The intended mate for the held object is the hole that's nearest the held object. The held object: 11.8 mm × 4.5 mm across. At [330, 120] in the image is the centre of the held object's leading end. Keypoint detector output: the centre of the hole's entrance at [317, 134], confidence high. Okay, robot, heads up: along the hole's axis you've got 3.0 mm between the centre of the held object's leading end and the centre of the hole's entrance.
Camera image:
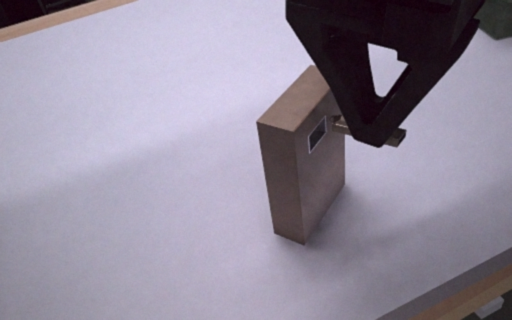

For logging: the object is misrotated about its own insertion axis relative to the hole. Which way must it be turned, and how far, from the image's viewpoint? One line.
counterclockwise 10 degrees
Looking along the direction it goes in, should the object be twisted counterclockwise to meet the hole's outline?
Yes.
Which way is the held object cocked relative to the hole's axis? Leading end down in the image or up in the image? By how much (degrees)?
0°
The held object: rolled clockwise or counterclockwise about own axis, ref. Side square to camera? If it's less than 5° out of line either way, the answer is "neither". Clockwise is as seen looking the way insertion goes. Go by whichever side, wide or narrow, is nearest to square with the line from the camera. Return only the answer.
Counterclockwise
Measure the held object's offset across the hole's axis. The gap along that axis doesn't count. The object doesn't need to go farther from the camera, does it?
No, it doesn't.
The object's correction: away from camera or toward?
Toward the camera.
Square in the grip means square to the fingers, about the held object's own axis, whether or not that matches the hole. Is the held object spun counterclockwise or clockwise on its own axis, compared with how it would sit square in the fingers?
Clockwise
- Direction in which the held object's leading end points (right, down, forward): [-0.83, -0.27, 0.49]
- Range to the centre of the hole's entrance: 24.1 cm
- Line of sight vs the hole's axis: 68°
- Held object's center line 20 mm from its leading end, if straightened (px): [367, 130]
